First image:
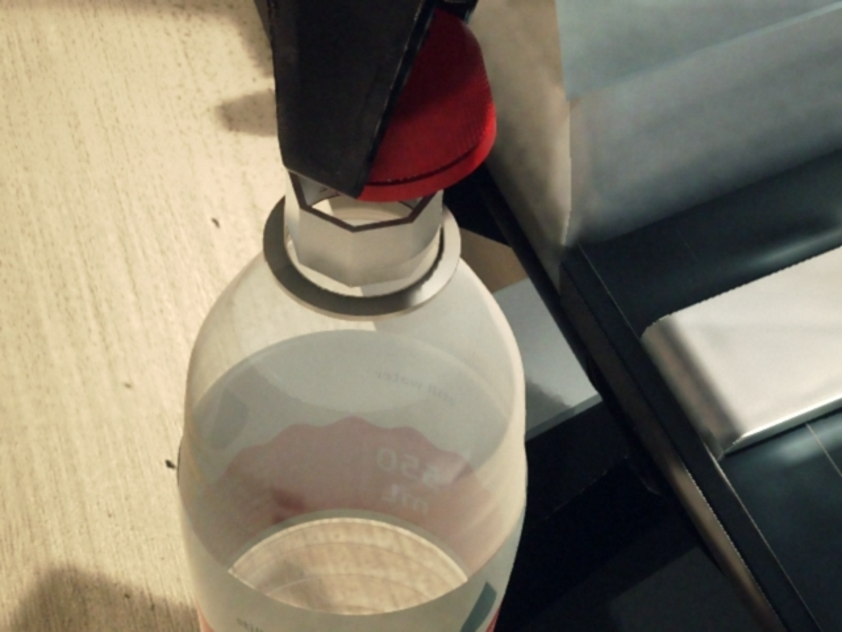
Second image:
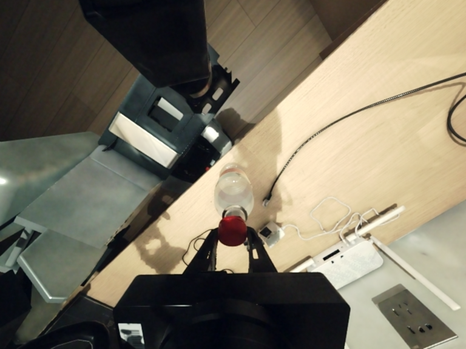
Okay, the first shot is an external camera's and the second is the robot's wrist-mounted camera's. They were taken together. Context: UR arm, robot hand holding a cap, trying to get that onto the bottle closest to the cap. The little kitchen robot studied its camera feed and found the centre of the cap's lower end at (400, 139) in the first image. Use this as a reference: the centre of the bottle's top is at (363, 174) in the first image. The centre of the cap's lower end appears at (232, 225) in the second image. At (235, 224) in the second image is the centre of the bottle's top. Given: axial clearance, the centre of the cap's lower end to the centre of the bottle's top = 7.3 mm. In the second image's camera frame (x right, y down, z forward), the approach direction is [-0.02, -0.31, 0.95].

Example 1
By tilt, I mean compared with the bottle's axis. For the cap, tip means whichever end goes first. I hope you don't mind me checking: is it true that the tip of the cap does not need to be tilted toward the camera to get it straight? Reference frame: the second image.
Yes

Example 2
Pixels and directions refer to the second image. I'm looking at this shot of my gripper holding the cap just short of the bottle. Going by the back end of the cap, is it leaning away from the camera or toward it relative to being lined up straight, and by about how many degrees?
Away from the camera, 13°

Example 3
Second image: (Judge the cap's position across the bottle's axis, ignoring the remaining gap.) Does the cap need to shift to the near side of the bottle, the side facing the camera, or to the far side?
far

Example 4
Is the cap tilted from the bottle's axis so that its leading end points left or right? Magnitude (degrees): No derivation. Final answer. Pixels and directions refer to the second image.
right, 1 degree

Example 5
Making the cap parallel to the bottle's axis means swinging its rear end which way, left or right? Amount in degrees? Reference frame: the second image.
right, 1 degree

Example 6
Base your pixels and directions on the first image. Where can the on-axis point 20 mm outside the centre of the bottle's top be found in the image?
(366, 83)

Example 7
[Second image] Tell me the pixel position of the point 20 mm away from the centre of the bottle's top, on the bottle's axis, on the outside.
(235, 237)

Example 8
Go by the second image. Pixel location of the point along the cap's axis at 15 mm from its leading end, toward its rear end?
(232, 237)

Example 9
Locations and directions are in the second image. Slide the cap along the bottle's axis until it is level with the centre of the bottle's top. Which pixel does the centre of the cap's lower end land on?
(232, 221)

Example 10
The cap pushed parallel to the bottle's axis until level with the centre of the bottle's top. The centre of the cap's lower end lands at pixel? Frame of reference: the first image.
(399, 170)

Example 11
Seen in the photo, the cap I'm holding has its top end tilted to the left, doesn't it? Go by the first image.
Yes

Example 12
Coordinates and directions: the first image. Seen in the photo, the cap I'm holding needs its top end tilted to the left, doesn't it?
No
